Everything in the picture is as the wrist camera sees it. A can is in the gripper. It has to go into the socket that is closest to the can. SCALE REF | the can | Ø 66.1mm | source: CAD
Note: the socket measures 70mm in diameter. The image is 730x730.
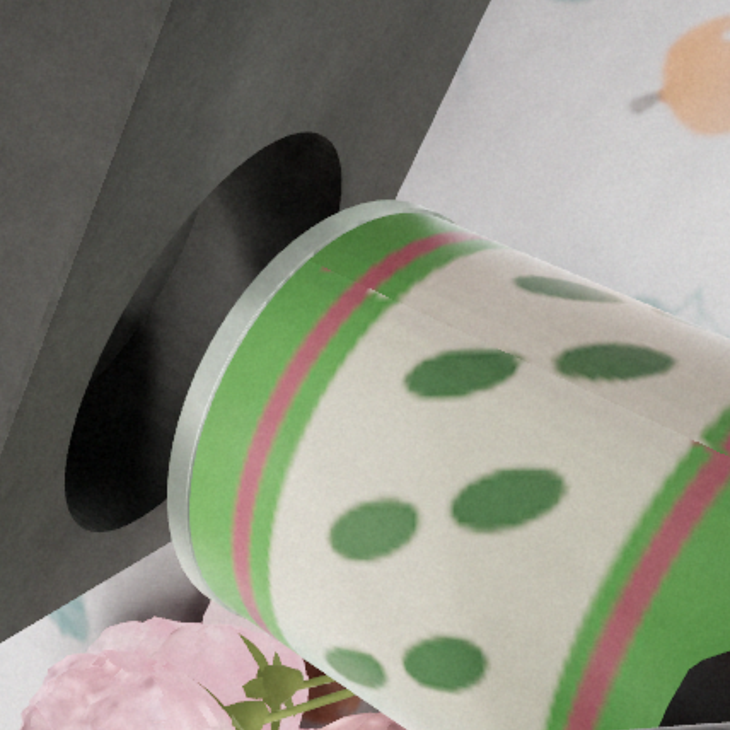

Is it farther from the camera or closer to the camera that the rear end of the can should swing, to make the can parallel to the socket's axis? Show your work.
If it were straight, the can would be seen about 76° from end-on
It's seen about 56° from end-on
Its rear end leans 76 - 56 = 20° closer to the camera, so its leading end points farther from the camera
Answer: Farther
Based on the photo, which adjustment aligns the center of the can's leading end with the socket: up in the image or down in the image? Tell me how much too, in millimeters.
Down, 0.2 mm
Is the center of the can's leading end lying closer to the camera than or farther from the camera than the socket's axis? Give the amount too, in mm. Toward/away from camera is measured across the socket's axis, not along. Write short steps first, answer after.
Leading end at (335, 414), socket at (213, 340)
Gap along the axis ≈ 23.0 mm
Pushed straight in, it lands at (211, 336)
Its miss has a component of 3.9 px closer to the camera
Scale that way ≈ 2.22 px/mm
Offset = 3.9 / 2.22 = 1.8 mm
Answer: Closer, 1.8 mm
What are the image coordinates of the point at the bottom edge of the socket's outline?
(94, 532)
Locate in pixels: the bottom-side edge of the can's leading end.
(225, 606)
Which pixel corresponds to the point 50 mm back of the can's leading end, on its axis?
(614, 566)
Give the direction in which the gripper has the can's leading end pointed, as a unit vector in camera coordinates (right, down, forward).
[-0.74, -0.42, 0.52]
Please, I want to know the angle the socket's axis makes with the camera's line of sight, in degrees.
70°
